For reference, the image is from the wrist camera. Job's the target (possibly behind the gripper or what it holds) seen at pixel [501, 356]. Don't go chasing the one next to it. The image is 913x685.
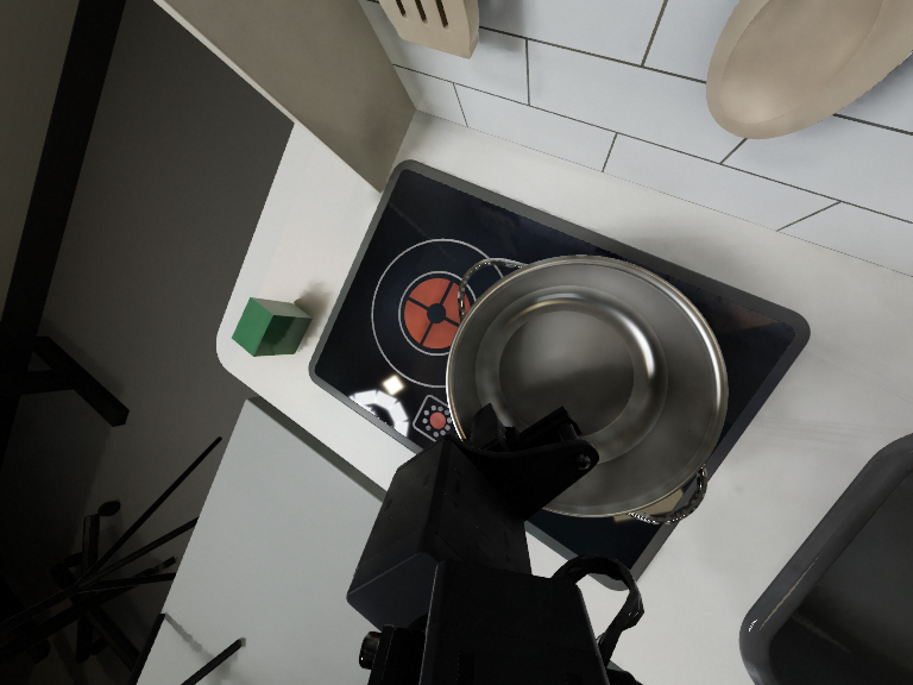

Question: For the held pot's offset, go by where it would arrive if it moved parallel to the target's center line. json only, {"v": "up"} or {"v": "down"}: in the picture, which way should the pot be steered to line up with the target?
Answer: {"v": "up"}
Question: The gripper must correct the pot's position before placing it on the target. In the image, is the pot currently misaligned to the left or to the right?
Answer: To the right
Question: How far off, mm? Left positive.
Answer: -39 mm
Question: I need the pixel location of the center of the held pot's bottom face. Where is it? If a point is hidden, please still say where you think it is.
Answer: (562, 374)
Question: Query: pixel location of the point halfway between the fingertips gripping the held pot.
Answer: (480, 427)
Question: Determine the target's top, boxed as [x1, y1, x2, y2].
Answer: [312, 165, 801, 585]
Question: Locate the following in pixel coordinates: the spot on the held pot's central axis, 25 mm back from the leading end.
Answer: (564, 378)
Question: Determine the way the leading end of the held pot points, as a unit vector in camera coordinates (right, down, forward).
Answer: [0.28, 0.00, 0.96]
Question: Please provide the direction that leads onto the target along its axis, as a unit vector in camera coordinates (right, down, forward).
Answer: [0.28, -0.02, 0.96]
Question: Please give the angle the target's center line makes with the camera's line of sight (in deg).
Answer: 8
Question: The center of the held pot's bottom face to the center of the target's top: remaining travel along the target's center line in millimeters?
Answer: Unclear from nearly end-on: roughly 0 to 20 mm. A side view would help.
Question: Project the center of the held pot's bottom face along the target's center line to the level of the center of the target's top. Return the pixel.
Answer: (561, 373)
